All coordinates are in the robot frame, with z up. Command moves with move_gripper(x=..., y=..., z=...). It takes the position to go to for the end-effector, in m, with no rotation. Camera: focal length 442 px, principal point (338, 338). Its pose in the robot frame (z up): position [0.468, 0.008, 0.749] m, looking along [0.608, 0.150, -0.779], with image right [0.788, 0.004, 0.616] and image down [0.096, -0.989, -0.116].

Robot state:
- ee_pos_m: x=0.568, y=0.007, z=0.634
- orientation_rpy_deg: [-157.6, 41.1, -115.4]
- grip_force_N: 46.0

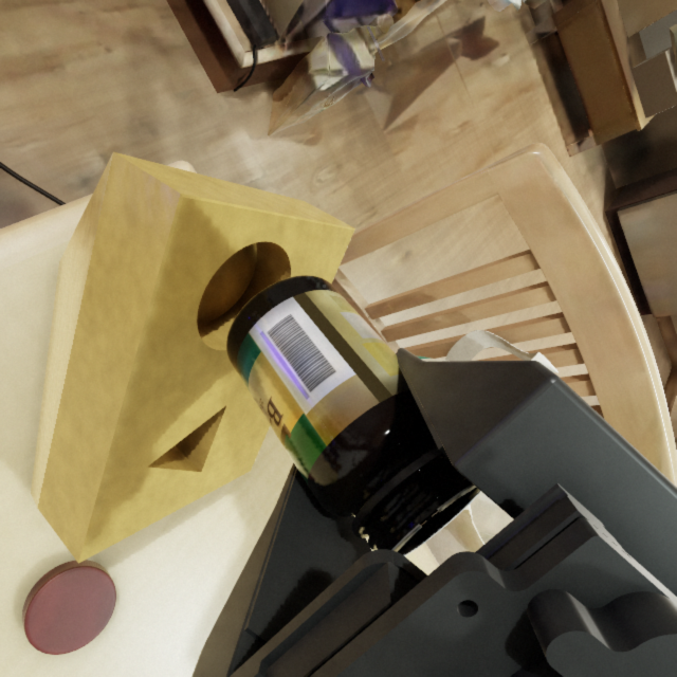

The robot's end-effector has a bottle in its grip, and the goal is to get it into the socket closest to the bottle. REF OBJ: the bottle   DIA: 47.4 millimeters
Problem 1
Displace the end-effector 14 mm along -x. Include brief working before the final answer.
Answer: Now at x=0.568, y=0.007, z=0.634
Move by x=-0.014, y=0.000, z=0.000
x: 0.568 - 0.014 = 0.554
y: 0.007 + 0.000 = 0.007
z: 0.634 + 0.000 = 0.634
So: move_gripper(x=0.554, y=0.007, z=0.634)

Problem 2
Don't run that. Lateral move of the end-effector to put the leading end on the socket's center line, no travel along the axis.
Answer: move_gripper(x=0.568, y=0.007, z=0.634)
